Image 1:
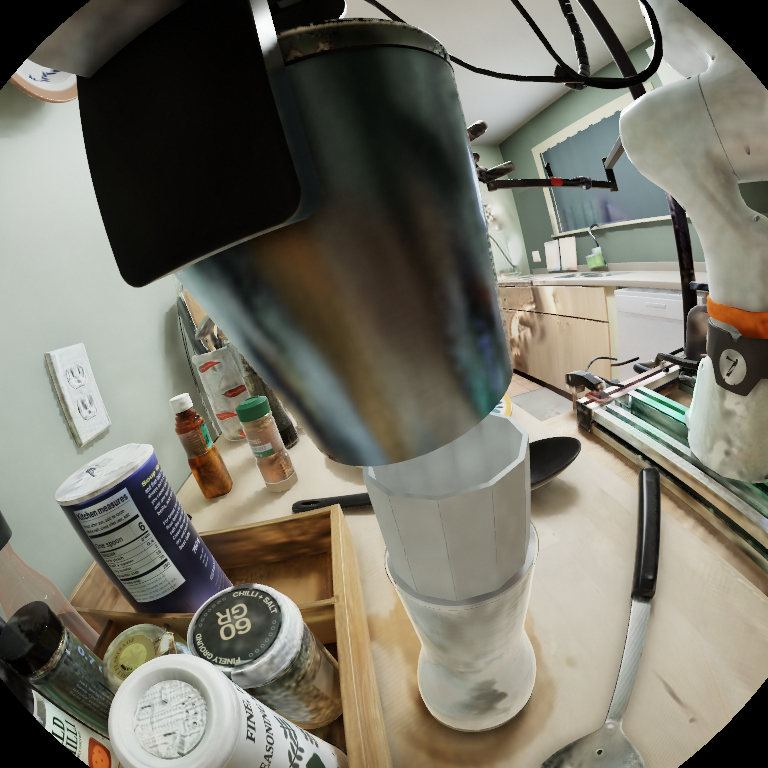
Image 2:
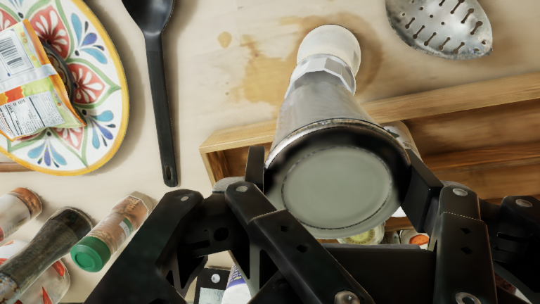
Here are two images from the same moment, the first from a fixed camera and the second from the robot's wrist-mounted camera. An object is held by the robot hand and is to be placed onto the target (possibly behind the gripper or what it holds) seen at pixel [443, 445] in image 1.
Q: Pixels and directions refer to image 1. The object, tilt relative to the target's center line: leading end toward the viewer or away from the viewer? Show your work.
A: If it were straight, the object would be seen about 72° from end-on
It's seen about 62° from end-on
Its rear end leans 72 - 62 = 10° toward the viewer, so its leading end points away from the viewer
Answer: away
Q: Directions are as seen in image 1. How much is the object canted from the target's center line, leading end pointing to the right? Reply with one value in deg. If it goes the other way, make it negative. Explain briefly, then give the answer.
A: Leading end at x=407, y=387
30 mm back along its center line: x=348, y=262
If it were straight, that would be at x=375, y=252
The difference has a component of 25.9 px to the left
At about 5.01 px/mm, that's 25.9 / 5.01 = 5.2 mm
Its rear end leans asin(5.2 / 30) = 10° that way, so its leading end points to the right
Answer: 10
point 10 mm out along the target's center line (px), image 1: x=436, y=408
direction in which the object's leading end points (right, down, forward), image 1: [0.40, 0.81, 0.44]
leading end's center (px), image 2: x=318, y=120
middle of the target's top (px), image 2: x=318, y=102
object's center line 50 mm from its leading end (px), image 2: x=331, y=174
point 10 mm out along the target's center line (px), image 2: x=316, y=107
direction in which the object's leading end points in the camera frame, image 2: [0.00, -0.57, 0.82]
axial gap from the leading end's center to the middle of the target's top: 17.1 mm
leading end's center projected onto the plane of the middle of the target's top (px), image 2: x=320, y=110
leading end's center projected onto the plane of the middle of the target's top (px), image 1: x=422, y=453
